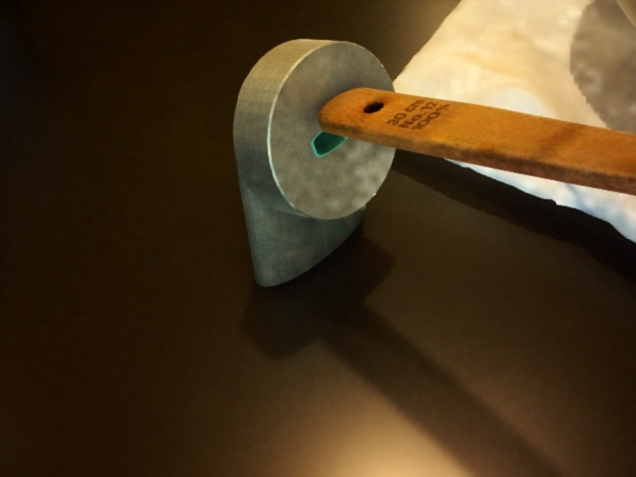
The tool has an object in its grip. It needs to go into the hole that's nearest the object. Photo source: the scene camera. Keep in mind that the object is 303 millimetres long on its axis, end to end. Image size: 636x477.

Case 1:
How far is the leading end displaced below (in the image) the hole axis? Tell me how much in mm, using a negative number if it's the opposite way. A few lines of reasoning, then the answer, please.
Leading end at x=333, y=108, hole at x=338, y=132
Gap along the axis ≈ 2.1 mm
Pushed straight in, it lands at x=329, y=108
Its miss has a component of 22.7 px toward the top of the picture
Scale that way ≈ 2.97 px/mm
Offset = 22.7 / 2.97 = 7.6 mm
So: -7.6

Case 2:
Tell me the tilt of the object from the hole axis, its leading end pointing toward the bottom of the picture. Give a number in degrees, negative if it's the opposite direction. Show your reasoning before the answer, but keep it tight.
Leading end at x=333, y=108
50 mm back along its center line: x=447, y=128
If it were straight, that would be at x=449, y=123
The difference has a component of 4.7 px toward the bottom of the picture
At about 3.41 px/mm, that's 4.7 / 3.41 = 1.4 mm
Its rear end leans asin(1.4 / 50) = 2° that way, so its leading end points toward the top of the picture
So: -2

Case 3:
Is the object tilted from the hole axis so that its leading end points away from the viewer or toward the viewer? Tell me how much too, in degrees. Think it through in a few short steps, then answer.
If it were straight, the object would be seen about 44° from end-on
It's seen about 43° from end-on
Its rear end leans 44 - 43 = 1° toward the viewer, so its leading end points away from the viewer
So: Away, 1 degree

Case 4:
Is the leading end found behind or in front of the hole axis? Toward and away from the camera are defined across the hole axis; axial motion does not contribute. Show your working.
Leading end at x=333, y=108, hole at x=338, y=132
Gap along the axis ≈ 2.1 mm
Pushed straight in, it lands at x=329, y=108
Its miss has a component of 12.1 px toward the viewer
Scale that way ≈ 2.13 px/mm
Offset = 12.1 / 2.13 = 5.7 mm
So: In front

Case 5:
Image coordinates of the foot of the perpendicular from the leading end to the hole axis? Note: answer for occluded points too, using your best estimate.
x=342, y=133

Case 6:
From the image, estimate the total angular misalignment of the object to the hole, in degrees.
2 degrees
